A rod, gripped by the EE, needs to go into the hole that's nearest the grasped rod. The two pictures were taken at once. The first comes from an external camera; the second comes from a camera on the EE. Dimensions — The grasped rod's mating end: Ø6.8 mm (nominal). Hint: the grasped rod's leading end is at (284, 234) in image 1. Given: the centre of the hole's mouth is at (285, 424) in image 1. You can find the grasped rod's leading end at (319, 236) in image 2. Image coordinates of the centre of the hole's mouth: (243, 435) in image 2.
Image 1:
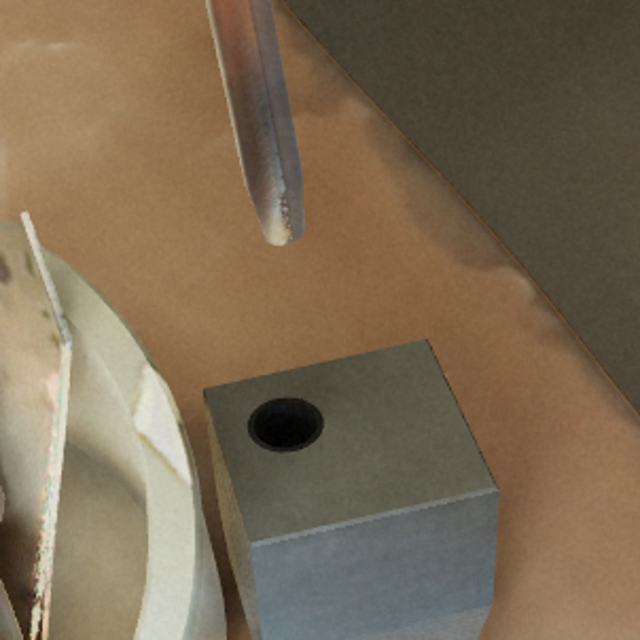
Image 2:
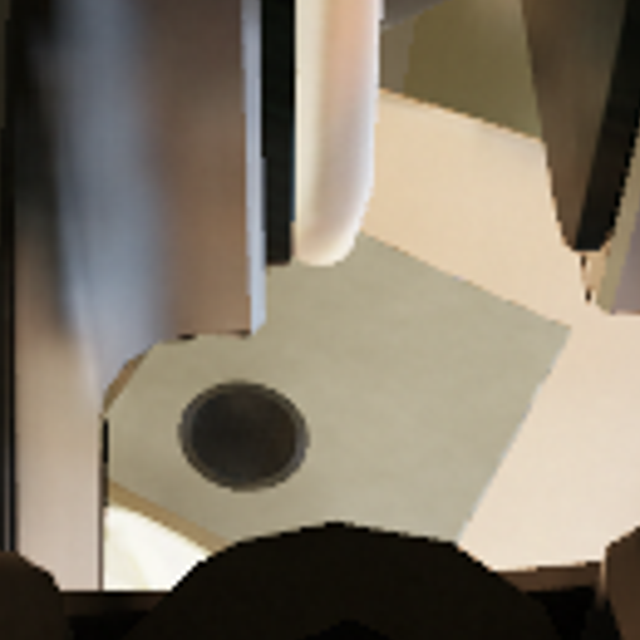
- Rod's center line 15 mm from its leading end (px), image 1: (262, 122)
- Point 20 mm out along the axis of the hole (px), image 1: (275, 313)
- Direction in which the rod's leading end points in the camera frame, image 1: [0.21, 0.75, 0.63]
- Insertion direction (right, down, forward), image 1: [0.11, 0.67, 0.73]
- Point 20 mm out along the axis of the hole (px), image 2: (284, 331)
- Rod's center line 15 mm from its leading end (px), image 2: (320, 130)
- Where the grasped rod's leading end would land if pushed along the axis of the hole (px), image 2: (250, 414)
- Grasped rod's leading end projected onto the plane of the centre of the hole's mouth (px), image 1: (299, 418)
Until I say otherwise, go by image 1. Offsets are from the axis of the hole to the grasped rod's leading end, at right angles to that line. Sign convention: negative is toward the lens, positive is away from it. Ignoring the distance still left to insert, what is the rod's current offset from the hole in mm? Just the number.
0.9
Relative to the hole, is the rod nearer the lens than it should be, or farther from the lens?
Farther
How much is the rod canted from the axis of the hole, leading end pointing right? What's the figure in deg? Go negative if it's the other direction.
6
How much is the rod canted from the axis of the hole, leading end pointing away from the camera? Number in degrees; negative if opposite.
-7
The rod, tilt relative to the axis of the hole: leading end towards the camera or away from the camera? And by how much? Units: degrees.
7 deg towards
